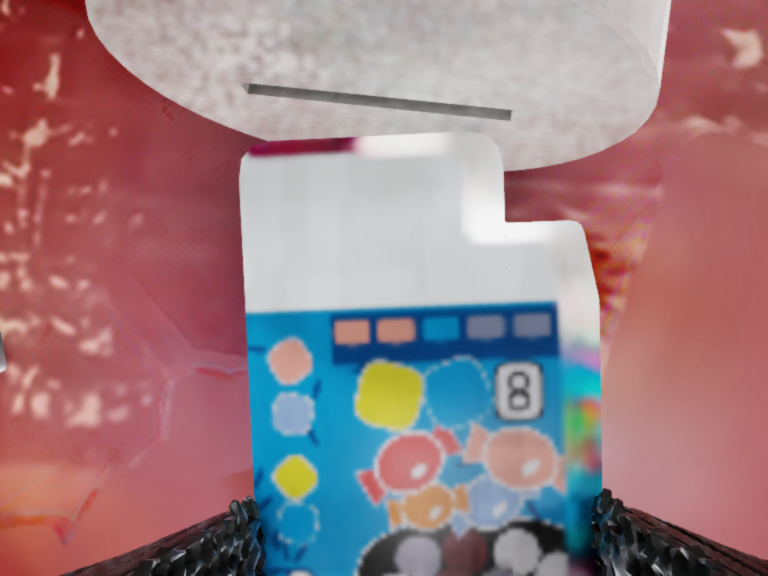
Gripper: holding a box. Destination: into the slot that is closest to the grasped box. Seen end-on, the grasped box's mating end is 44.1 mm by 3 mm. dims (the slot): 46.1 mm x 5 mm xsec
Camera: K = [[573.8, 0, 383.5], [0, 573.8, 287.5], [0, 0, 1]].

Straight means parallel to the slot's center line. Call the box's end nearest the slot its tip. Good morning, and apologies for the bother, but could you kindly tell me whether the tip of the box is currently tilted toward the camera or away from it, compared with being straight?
Toward

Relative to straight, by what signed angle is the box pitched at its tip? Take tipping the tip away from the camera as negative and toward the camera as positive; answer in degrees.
+5°

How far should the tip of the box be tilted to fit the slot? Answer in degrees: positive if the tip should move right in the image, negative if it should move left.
+11°

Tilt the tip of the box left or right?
Right

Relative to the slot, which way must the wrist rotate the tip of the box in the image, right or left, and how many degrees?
Right, 11 degrees
